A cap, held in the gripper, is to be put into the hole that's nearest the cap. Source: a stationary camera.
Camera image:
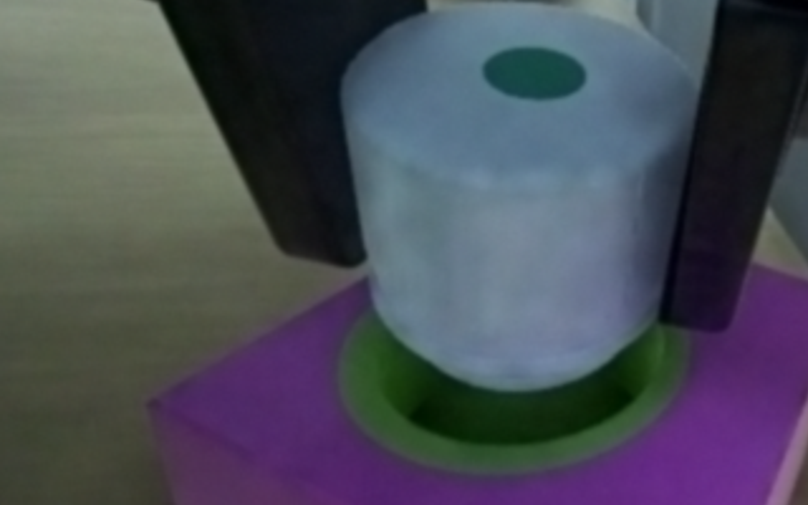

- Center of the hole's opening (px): [527, 335]
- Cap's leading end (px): [530, 292]
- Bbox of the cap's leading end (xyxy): [406, 215, 642, 391]
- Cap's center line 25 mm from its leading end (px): [534, 107]
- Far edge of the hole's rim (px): [529, 260]
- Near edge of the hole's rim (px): [525, 444]
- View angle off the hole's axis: 50 deg
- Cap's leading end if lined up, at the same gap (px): [528, 295]
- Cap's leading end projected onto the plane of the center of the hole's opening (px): [529, 332]
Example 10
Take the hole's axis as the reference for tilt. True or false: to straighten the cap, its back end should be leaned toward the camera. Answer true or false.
false
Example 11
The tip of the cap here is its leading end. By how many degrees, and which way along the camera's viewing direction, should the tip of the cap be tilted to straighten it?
13° toward the camera
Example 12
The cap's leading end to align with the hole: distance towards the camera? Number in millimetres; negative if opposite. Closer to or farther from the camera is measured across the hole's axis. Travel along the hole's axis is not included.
1
